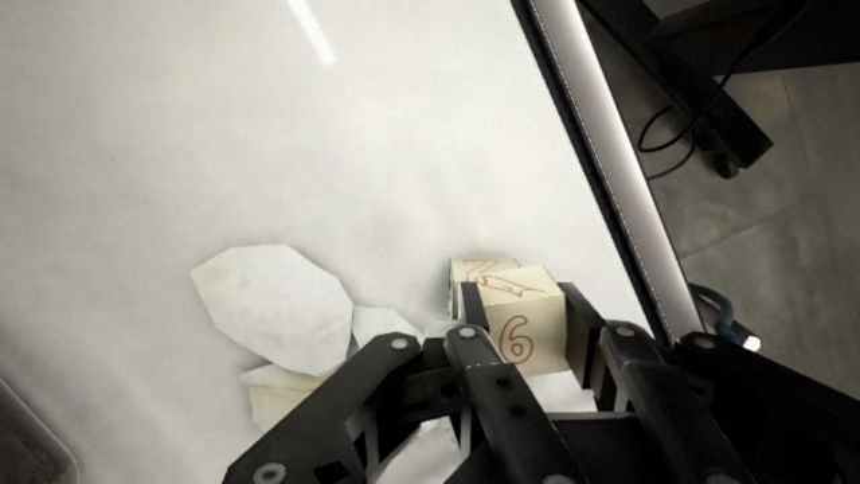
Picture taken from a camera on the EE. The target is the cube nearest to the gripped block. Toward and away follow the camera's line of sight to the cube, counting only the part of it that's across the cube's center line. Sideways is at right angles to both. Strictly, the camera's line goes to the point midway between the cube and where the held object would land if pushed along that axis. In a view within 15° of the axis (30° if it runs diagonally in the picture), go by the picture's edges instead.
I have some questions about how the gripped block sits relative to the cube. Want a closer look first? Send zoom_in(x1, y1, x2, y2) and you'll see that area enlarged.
zoom_in(400, 170, 590, 360)
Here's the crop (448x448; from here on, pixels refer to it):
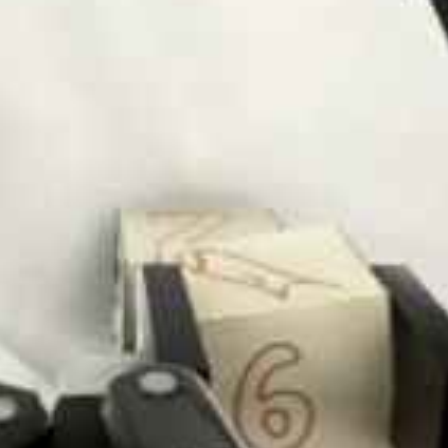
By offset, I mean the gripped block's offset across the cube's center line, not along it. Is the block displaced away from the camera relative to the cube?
No
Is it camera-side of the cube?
Yes.
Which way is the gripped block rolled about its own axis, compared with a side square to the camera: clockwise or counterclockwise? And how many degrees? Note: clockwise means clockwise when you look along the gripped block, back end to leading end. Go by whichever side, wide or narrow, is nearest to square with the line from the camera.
15° clockwise
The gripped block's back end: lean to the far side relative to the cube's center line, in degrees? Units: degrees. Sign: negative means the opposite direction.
0
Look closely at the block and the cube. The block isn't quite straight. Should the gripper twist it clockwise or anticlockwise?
clockwise
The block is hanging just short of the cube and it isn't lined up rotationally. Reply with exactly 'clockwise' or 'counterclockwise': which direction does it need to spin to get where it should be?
clockwise
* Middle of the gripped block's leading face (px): (254, 315)
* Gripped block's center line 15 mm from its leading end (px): (271, 355)
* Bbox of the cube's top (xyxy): [120, 259, 303, 415]
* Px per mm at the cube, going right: 5.8
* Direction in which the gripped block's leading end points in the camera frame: [-0.01, -0.28, 0.96]
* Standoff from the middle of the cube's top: 1.7 mm
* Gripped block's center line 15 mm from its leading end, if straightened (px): (271, 355)
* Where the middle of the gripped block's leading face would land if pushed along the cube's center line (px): (252, 311)
